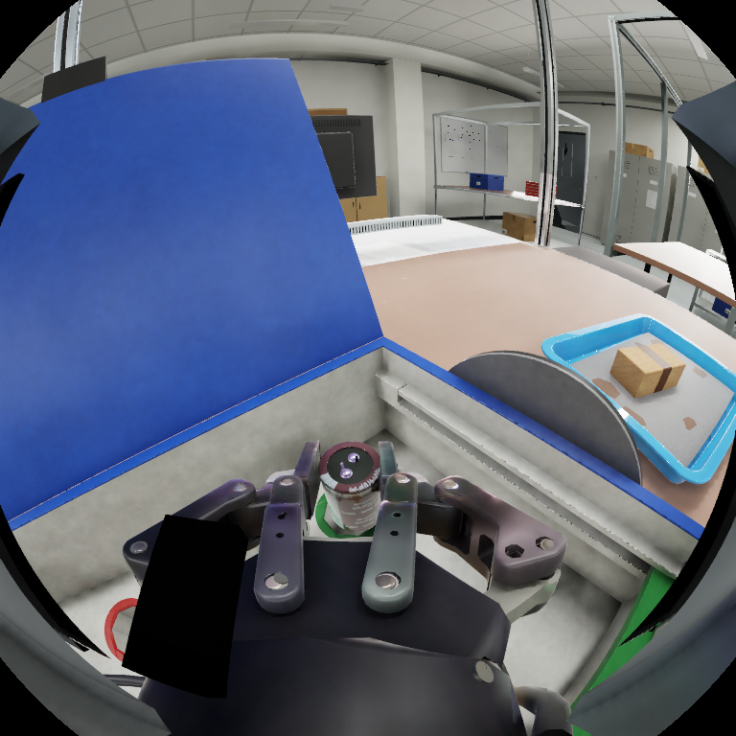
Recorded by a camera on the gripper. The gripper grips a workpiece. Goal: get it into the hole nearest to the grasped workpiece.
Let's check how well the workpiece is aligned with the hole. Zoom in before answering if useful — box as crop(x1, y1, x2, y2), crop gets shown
crop(300, 450, 460, 610)
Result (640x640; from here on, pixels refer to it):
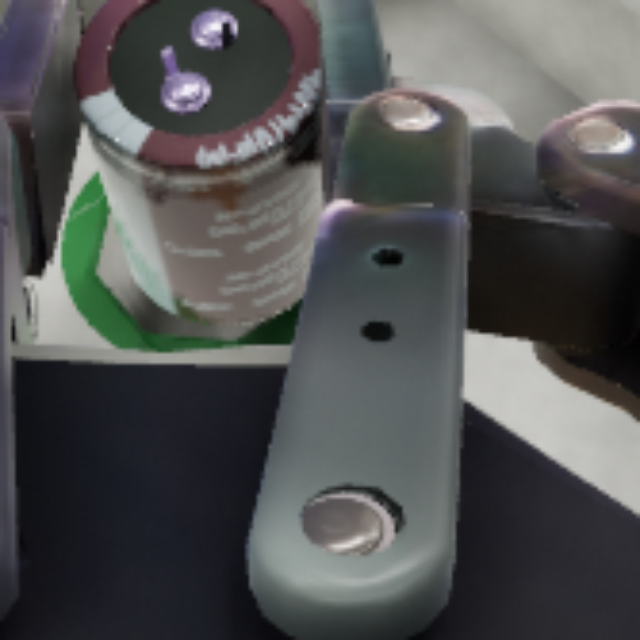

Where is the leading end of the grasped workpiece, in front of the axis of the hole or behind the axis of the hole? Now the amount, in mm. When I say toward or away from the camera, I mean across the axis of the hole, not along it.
In front, 3.7 mm

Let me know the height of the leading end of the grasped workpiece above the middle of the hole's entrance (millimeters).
6.4 mm

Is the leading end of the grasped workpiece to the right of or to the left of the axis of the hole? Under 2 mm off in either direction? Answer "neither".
Right

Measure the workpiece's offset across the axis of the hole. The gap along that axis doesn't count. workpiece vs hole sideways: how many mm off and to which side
3.7 mm, right

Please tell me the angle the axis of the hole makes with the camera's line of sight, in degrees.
30°

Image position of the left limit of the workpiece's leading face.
x=125, y=253

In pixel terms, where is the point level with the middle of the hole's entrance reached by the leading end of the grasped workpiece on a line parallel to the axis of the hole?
x=232, y=257

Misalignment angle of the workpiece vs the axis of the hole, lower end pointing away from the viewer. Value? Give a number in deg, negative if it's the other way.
2

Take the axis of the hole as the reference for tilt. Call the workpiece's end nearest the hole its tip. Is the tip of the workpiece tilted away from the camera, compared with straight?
Yes

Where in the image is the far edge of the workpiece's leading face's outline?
x=213, y=152

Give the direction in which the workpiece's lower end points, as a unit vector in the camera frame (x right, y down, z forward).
[0.05, 0.80, 0.60]

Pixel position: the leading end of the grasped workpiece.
x=228, y=237

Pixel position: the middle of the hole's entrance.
x=204, y=241

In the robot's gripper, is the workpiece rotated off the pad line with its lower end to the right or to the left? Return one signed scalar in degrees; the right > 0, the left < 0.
1

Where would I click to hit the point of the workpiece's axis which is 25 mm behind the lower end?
x=214, y=149
